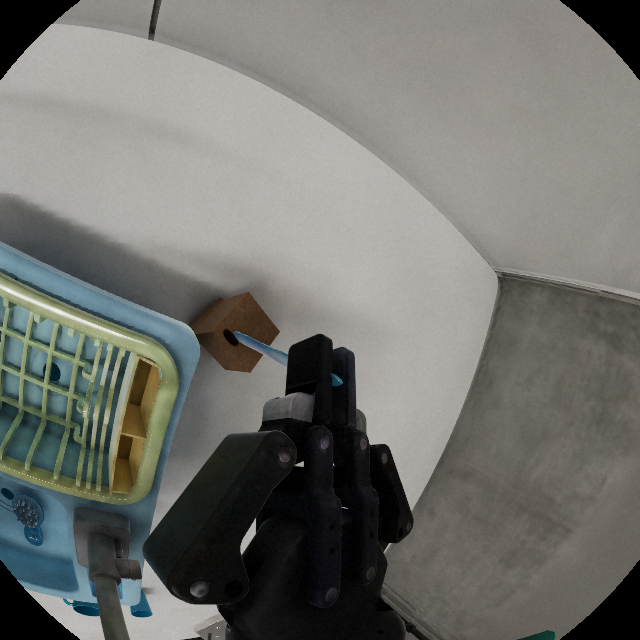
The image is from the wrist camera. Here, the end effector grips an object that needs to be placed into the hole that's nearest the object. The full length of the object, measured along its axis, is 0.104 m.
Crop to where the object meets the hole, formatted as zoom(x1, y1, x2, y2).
zoom(190, 290, 290, 390)
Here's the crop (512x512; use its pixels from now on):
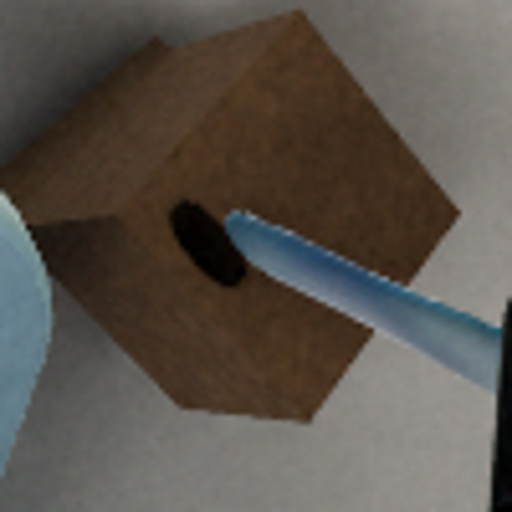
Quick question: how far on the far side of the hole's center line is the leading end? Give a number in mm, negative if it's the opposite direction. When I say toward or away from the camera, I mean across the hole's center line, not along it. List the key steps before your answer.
Leading end at (236, 234), hole at (208, 244)
Gap along the axis ≈ 20.6 mm
Pushed straight in, it lands at (167, 240)
Its miss has a component of 40.4 px towards the camera
Scale that way ≈ 5.75 px/mm
Offset = 40.4 / 5.75 = 7.0 mm
=> -7.0
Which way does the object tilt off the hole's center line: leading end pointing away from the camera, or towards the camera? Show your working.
Leading end at (236, 234)
50 mm back along its center line: (426, 327)
If it were straight, that would be at (467, 213)
The difference has a component of 41.7 px towards the camera
At about 7.14 px/mm, that's 41.7 / 7.14 = 5.8 mm
Its back end leans asin(5.8 / 50) = 7° that way, so its leading end points away from the camera
=> away
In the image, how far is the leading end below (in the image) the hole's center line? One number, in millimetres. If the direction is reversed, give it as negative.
-1.2
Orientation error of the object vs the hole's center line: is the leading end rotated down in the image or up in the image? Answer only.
up
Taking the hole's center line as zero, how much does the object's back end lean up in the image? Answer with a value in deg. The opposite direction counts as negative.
-14
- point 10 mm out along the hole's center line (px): (241, 241)
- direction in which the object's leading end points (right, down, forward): [-0.66, -0.15, 0.74]
